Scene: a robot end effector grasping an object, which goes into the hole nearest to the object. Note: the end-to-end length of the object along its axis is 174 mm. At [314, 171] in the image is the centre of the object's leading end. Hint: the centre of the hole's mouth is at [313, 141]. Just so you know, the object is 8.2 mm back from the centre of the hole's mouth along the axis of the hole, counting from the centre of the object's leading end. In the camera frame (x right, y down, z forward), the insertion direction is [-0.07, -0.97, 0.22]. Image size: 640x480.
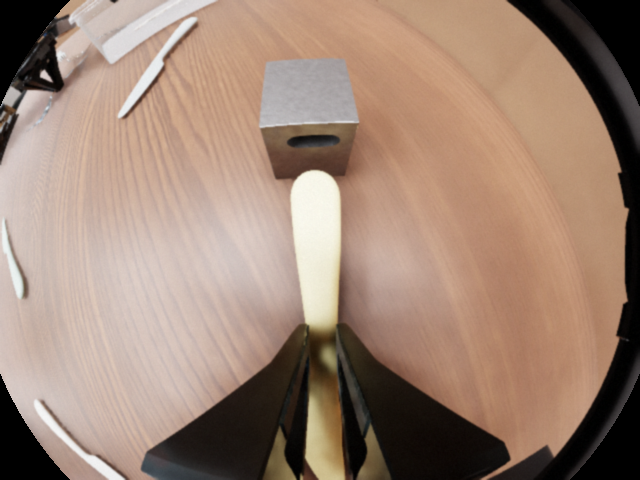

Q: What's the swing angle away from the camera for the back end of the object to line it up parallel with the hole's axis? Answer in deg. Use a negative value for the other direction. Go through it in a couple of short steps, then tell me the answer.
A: If it were straight, the object would be seen about 61° from end-on
It's seen about 64° from end-on
Its back end leans 64 - 61 = 3° farther from the camera, so its leading end points closer to the camera
Final answer: -3
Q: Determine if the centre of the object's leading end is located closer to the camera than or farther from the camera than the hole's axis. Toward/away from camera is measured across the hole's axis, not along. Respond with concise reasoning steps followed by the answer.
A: Leading end at [314, 171], hole at [313, 141]
Gap along the axis ≈ 8.2 mm
Pushed straight in, it lands at [313, 156]
Its miss has a component of 15.4 px farther from the camera
Scale that way ≈ 1.2 px/mm
Offset = 15.4 / 1.2 = 12.8 mm
Final answer: Farther
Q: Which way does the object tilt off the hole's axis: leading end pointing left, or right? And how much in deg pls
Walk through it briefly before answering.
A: Leading end at [314, 171]
50 mm back along its center line: [320, 279]
If it were straight, that would be at [321, 279]
The difference has a component of 1.4 px left
At about 2.38 px/mm, that's 1.4 / 2.38 = 0.6 mm
Its back end leans asin(0.6 / 50) = 1° that way, so its leading end points right
Final answer: 1° right
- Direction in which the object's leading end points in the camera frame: [-0.06, -0.98, 0.16]
